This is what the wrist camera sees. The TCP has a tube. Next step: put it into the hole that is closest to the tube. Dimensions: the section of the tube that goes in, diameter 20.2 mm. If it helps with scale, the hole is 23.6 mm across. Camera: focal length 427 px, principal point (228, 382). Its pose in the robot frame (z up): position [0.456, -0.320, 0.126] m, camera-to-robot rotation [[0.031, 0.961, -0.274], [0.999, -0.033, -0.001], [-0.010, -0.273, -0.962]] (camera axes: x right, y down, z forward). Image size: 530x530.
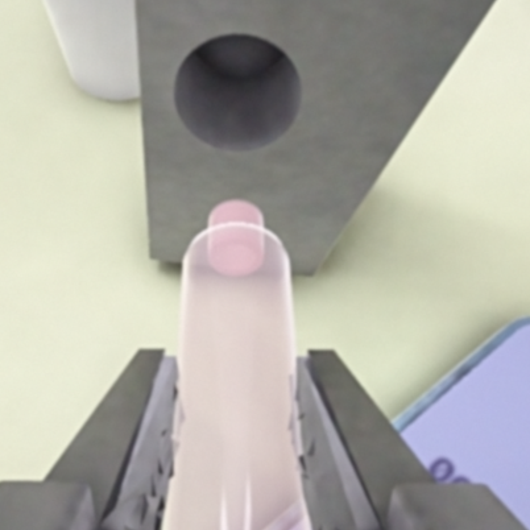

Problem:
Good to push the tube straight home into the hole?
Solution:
Not yet. Tilt the tube's tail end 8° further from the camera, pivoting on its leading end. Move the tube 12 mm nearer to the camera. Then guide it straight in.

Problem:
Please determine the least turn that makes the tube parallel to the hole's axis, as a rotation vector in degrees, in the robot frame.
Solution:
[1, 8, -2]

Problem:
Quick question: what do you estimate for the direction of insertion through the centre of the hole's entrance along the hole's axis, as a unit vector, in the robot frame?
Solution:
[-1.00, 0.07, 0.00]

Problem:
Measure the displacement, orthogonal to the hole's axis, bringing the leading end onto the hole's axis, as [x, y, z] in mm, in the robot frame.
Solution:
[0.0, -0.3, 11.9]
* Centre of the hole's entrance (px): (237, 100)
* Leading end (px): (235, 221)
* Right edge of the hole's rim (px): (301, 103)
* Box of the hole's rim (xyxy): [173, 33, 301, 151]
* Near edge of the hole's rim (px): (239, 33)
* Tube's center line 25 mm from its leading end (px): (236, 327)
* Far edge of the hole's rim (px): (235, 151)
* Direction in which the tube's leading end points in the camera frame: [0.00, -0.91, 0.41]
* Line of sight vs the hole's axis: 41°
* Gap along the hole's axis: 17 mm
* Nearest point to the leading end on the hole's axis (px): (234, 177)
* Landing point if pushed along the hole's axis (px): (238, 151)
